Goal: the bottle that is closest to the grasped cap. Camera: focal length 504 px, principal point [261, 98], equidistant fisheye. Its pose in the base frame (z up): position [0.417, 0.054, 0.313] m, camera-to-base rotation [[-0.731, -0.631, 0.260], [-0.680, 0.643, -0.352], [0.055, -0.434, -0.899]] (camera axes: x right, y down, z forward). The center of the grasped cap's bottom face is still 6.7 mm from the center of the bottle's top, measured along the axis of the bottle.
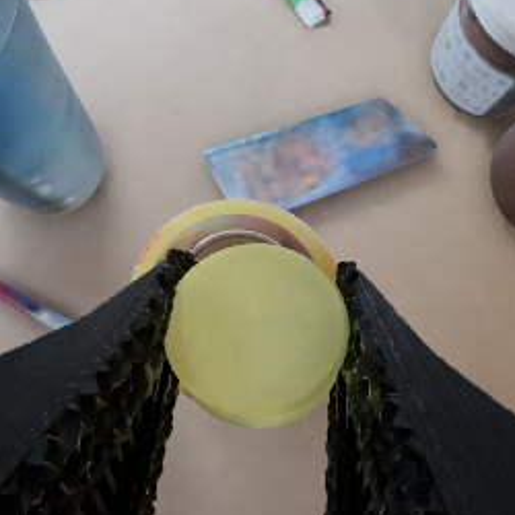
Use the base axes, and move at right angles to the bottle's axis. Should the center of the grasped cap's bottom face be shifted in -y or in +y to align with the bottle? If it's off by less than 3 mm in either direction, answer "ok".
-y
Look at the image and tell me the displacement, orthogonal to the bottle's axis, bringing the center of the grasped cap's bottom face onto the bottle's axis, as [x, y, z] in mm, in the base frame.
[10.5, -5.9, 0.0]
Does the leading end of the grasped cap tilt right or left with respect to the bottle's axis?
right
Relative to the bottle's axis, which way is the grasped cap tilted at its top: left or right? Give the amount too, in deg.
left, 5 degrees
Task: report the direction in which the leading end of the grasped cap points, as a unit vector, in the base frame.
[-0.25, 0.15, -0.96]
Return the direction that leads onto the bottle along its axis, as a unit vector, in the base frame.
[0.00, 0.00, -1.00]
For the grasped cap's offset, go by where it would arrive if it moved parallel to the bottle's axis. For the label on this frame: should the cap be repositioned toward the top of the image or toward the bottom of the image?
Top
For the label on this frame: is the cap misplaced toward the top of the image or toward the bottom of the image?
Bottom
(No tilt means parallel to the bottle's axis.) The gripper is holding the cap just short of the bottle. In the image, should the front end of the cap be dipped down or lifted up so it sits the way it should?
up
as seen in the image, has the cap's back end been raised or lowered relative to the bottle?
it's been raised.
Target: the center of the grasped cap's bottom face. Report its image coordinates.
[258, 349]
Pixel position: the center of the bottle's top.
[238, 291]
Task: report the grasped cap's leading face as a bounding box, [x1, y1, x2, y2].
[177, 275, 341, 428]
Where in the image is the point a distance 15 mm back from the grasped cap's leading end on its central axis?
[255, 327]
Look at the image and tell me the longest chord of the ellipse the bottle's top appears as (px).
124 px
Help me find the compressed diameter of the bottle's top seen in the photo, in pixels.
119 px
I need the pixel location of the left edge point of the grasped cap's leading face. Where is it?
[176, 348]
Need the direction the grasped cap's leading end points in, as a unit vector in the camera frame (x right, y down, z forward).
[0.03, 0.67, 0.74]
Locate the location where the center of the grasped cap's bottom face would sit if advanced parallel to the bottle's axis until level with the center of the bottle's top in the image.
[256, 347]
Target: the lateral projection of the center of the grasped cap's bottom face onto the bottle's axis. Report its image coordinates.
[239, 289]
